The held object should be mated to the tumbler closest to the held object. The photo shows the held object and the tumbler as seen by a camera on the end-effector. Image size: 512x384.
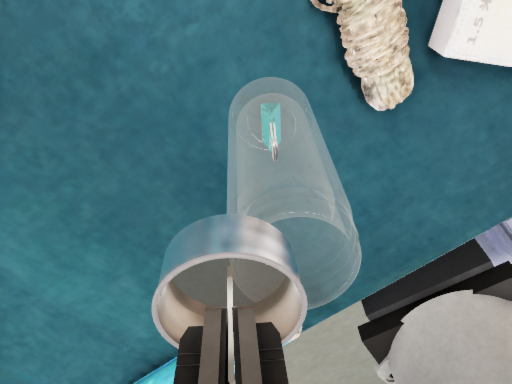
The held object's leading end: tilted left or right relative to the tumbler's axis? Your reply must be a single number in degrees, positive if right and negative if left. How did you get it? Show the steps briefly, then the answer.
Leading end at (229, 266)
30 mm back along its center line: (230, 333)
If it were straight, that would be at (229, 330)
The difference has a component of 1.1 px right
At about 3.24 px/mm, that's 1.1 / 3.24 = 0.3 mm
Its tail end leans asin(0.3 / 30) = 1° that way, so its leading end points left
Final answer: -1

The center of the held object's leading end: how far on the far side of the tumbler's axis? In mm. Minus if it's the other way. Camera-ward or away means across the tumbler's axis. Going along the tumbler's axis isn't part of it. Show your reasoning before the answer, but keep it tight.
Leading end at (229, 266), tumbler at (296, 265)
Gap along the axis ≈ 35.9 mm
Pushed straight in, it lands at (230, 211)
Its miss has a component of 60.1 px towards the camera
Scale that way ≈ 1.78 px/mm
Offset = 60.1 / 1.78 = 33.8 mm
Final answer: -33.8

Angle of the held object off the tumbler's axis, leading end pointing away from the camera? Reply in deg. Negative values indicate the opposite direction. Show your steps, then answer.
Leading end at (229, 266)
30 mm back along its center line: (230, 333)
If it were straight, that would be at (229, 330)
The difference has a component of 2.9 px away from the camera
At about 2.27 px/mm, that's 2.9 / 2.27 = 1.3 mm
Its tail end leans asin(1.3 / 30) = 2° that way, so its leading end points towards the camera
Final answer: -2

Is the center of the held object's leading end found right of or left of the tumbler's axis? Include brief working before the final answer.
Leading end at (229, 266), tumbler at (296, 265)
Gap along the axis ≈ 35.9 mm
Pushed straight in, it lands at (230, 211)
Its miss has a component of 60.8 px left
Scale that way ≈ 2.23 px/mm
Offset = 60.8 / 2.23 = 27.3 mm
Final answer: Left

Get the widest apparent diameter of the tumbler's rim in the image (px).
117 px

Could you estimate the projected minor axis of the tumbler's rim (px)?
88 px

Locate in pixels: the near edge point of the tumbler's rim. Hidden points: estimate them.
(293, 217)

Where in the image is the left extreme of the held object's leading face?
(164, 273)

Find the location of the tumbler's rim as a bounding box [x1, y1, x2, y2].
[238, 217, 354, 307]

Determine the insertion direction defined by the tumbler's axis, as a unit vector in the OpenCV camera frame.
[-0.04, -0.52, 0.85]

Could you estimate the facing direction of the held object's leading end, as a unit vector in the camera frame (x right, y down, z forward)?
[-0.06, -0.55, 0.83]

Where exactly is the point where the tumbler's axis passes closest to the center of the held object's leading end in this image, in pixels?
(307, 324)

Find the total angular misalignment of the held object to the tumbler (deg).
3 deg
